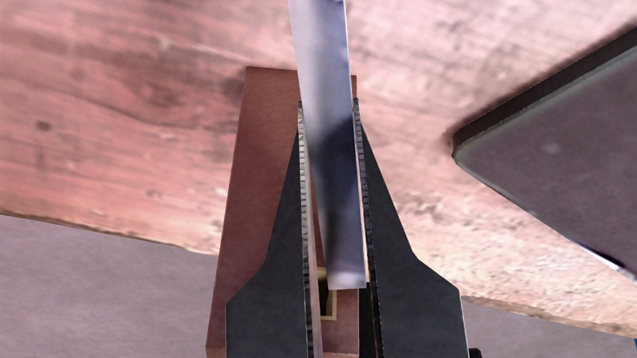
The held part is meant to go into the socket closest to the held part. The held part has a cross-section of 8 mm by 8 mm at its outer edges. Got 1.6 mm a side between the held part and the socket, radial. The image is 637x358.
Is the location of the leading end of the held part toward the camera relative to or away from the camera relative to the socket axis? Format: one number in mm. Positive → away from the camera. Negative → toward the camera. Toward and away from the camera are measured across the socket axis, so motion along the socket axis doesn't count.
2
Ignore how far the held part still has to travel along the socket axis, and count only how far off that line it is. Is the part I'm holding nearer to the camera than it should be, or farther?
It's farther than it should be.
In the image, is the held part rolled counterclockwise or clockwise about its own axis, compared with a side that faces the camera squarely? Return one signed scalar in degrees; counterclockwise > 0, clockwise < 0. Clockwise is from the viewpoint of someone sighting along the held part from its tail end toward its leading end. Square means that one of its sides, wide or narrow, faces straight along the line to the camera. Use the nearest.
-4
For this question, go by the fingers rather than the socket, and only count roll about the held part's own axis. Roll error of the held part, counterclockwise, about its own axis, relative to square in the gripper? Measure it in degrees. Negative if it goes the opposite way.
-2
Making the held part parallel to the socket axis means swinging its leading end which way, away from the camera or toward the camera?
away
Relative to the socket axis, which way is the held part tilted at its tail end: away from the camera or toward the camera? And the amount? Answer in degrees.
away, 8°
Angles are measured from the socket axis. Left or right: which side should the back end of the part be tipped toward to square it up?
Right
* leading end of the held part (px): (347, 274)
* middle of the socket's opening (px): (307, 291)
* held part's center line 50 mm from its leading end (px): (325, 79)
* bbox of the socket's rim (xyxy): [281, 268, 333, 316]
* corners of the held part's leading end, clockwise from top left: (328, 261), (365, 259), (366, 288), (328, 290)
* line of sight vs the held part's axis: 40°
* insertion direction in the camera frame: [-0.09, 0.61, 0.79]
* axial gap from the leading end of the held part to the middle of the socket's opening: 8 mm
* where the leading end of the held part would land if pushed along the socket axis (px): (343, 291)
